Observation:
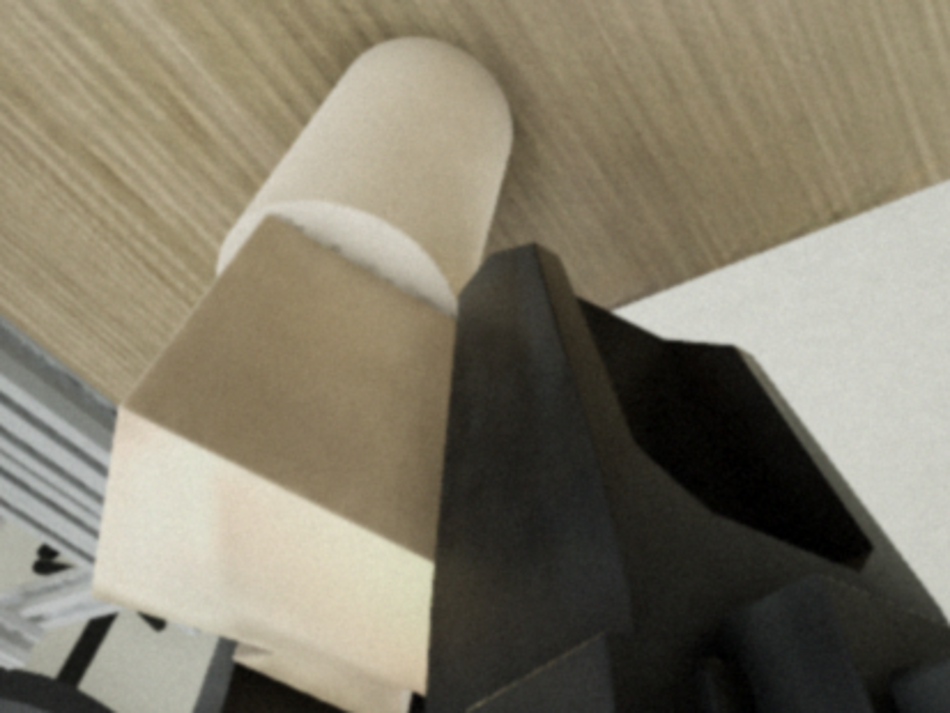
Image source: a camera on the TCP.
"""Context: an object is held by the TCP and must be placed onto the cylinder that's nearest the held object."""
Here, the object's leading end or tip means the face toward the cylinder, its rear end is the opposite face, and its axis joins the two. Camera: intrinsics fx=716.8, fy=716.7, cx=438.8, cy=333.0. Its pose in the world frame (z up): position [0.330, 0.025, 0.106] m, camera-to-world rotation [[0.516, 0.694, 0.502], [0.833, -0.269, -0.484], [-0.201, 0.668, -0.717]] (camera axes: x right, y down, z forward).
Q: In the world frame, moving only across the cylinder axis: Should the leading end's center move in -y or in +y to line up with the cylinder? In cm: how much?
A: 0.83 cm -y
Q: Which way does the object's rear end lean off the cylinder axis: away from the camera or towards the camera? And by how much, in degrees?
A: 4 deg towards
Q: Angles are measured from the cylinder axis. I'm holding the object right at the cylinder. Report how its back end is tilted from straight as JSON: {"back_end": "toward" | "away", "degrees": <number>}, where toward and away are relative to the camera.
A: {"back_end": "toward", "degrees": 4}
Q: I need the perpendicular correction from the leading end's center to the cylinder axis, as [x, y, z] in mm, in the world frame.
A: [-18.7, -8.3, 0.0]
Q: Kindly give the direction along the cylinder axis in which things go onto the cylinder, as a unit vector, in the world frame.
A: [0.00, 0.00, -1.00]
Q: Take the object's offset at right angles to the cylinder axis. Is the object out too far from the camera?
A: Yes
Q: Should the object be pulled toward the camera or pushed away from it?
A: pulled
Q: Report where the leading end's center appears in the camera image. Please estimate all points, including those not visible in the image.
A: [473, 409]
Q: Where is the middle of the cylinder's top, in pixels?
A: [335, 310]
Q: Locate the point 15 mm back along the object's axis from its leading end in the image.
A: [452, 508]
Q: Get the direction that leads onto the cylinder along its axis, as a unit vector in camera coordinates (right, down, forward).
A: [0.20, -0.67, 0.72]
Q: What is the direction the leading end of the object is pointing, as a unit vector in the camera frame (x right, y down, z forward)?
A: [0.18, -0.61, 0.77]
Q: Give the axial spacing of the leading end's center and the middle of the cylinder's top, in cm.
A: 0.18
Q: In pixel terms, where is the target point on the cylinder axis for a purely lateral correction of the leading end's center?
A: [331, 320]
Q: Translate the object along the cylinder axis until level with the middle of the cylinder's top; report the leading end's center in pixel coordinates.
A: [475, 399]
